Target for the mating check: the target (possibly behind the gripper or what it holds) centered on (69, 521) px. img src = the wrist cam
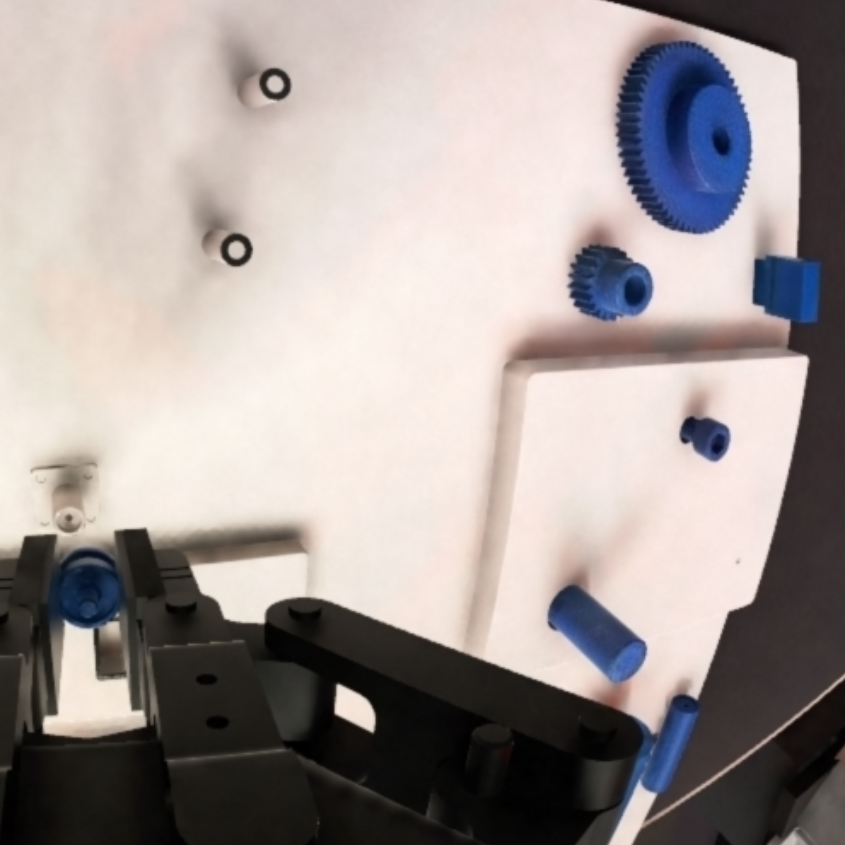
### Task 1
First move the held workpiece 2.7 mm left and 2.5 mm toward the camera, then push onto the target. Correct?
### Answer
Not yet. Tilt the held workpiece's rear end 3 deg right and 14 deg away from the camera, pivoting on its leading end. Then make that move, and slide it straight on.
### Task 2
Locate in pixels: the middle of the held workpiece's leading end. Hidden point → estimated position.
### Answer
[89, 576]
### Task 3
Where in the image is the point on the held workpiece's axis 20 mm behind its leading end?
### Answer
[89, 604]
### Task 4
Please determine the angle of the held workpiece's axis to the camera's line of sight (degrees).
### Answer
16 deg
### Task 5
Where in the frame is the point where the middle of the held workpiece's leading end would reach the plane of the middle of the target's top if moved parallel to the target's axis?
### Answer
[81, 529]
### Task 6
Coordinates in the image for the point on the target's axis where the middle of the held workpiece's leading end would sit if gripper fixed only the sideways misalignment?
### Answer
[75, 568]
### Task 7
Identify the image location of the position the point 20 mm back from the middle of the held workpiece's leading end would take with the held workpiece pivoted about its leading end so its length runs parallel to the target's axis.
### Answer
[97, 625]
